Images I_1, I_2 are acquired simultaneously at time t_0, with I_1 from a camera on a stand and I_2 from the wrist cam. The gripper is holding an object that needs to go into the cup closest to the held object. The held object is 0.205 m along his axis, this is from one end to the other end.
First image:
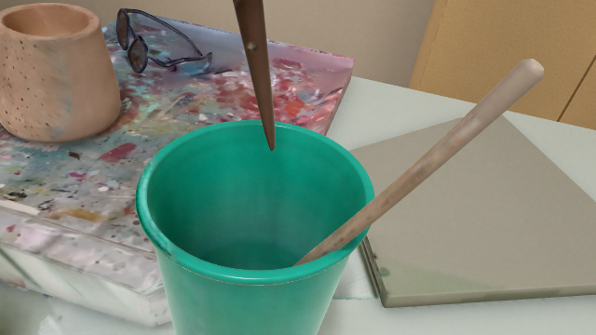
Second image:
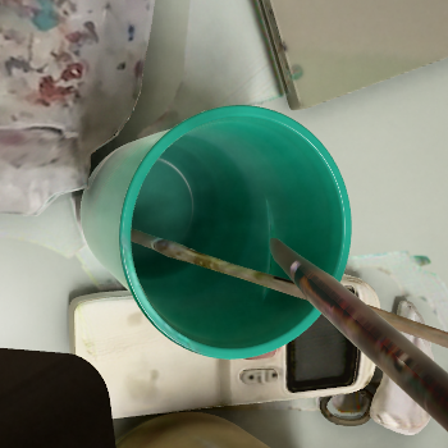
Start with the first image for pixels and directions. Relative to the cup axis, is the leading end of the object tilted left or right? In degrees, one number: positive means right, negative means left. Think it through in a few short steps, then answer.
Leading end at (272, 146)
30 mm back along its center line: (258, 63)
If it were straight, that would be at (280, 61)
The difference has a component of 21.4 px left
At about 3.47 px/mm, that's 21.4 / 3.47 = 6.2 mm
Its rear end leans asin(6.2 / 30) = 12° that way, so its leading end points right
Answer: 12

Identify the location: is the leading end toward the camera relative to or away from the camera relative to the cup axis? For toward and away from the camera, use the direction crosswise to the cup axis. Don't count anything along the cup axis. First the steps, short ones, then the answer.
The first image: leading end at (272, 146), cup at (259, 180)
The second image: leading end at (271, 245), cup at (240, 233)
Let g be the gap along the axis, d the offset away from the first image's camera, and s the offset to the right in the first image
s ≈ 3.5 mm
In the first image it looks 11.7 mm out along the axis: 0.77 g + 0.64 d - 0.01 s = 11.7
In the second image it looks 1.2 mm across the axis (down is positive): -0.9 d - 0.44 s = 1.2
Solving: g = 17.8 mm, d = -3.0 mm
Answer: toward

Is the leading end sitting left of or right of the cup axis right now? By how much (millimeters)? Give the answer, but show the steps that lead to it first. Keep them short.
Leading end at (272, 146), cup at (259, 180)
Gap along the axis ≈ 17.8 mm
Pushed straight in, it lands at (269, 186)
Its miss has a component of 9.7 px right
Scale that way ≈ 2.74 px/mm
Offset = 9.7 / 2.74 = 3.5 mm
Answer: right, 3.5 mm

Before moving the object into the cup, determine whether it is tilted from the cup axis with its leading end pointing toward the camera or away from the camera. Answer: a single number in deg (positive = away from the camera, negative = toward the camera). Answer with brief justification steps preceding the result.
If it were straight, the object would be seen about 56° from end-on
It's seen about 54° from end-on
Its rear end leans 56 - 54 = 2° toward the camera, so its leading end points away from the camera
Answer: 2
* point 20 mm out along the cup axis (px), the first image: (263, 135)
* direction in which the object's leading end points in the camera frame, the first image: [0.09, 0.76, 0.64]
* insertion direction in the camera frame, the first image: [-0.11, 0.79, 0.60]
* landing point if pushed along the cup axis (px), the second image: (251, 240)
